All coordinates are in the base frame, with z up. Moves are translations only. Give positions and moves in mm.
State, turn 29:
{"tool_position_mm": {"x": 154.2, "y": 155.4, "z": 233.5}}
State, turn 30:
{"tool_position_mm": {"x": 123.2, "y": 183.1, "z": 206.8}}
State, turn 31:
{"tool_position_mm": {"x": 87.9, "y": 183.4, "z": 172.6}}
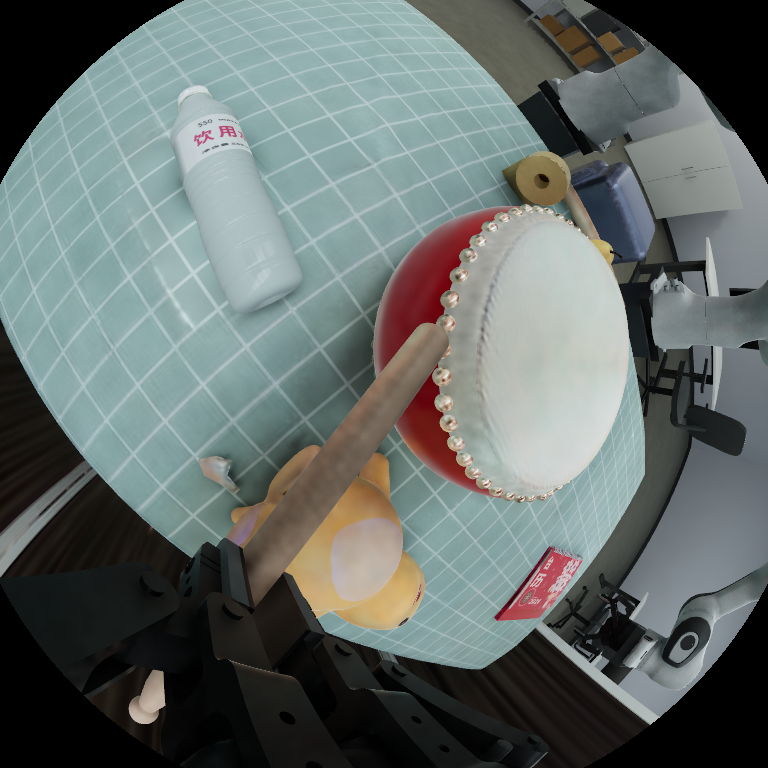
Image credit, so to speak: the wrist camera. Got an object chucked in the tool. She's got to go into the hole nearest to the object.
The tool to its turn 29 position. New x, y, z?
{"x": 154.2, "y": 155.4, "z": 233.5}
